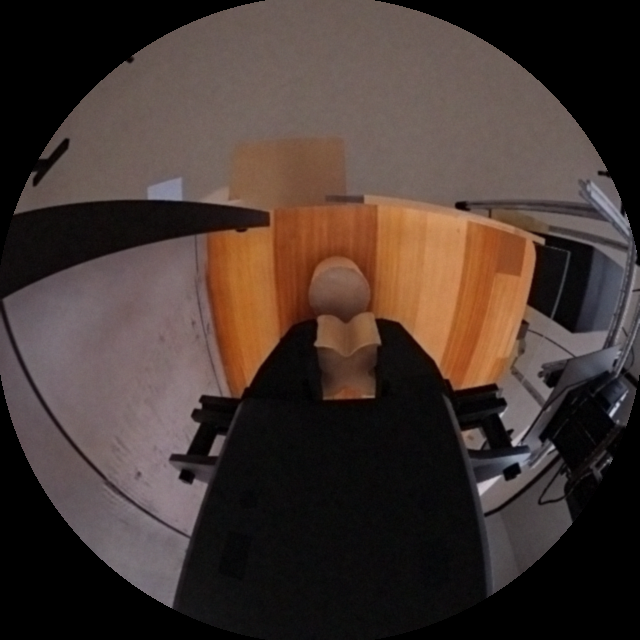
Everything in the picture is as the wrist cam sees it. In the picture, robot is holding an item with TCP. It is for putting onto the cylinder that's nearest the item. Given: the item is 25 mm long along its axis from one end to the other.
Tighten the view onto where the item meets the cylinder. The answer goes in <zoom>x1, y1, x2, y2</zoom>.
<zoom>260, 250, 440, 430</zoom>
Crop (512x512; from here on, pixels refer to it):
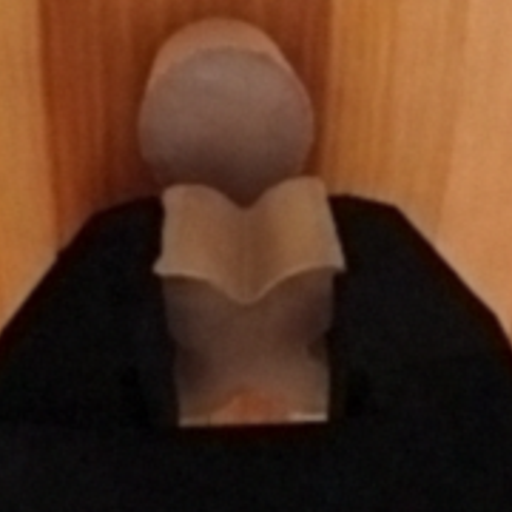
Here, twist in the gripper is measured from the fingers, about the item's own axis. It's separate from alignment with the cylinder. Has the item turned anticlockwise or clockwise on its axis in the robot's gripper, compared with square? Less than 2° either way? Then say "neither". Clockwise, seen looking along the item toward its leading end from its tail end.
neither
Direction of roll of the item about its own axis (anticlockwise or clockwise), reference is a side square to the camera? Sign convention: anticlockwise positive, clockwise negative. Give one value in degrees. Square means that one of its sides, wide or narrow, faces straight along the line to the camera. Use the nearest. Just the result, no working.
2
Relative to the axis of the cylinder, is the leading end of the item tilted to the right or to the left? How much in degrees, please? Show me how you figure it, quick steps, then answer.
Leading end at (246, 249)
20 mm back along its center line: (247, 326)
If it were straight, that would be at (256, 322)
The difference has a component of 9.2 px to the left
At about 7.57 px/mm, that's 9.2 / 7.57 = 1.2 mm
Its tail end leans asin(1.2 / 20) = 3° that way, so its leading end points to the right
=> 3° right
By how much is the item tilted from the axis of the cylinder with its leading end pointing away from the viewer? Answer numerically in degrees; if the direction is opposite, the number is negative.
-1
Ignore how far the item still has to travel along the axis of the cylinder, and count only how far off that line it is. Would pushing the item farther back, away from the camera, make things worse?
Yes
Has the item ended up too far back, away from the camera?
Yes
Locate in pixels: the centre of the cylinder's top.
(226, 131)
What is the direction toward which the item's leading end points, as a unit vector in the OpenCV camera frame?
[0.09, -0.44, 0.89]
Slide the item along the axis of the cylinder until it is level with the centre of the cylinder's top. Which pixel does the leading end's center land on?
(242, 220)
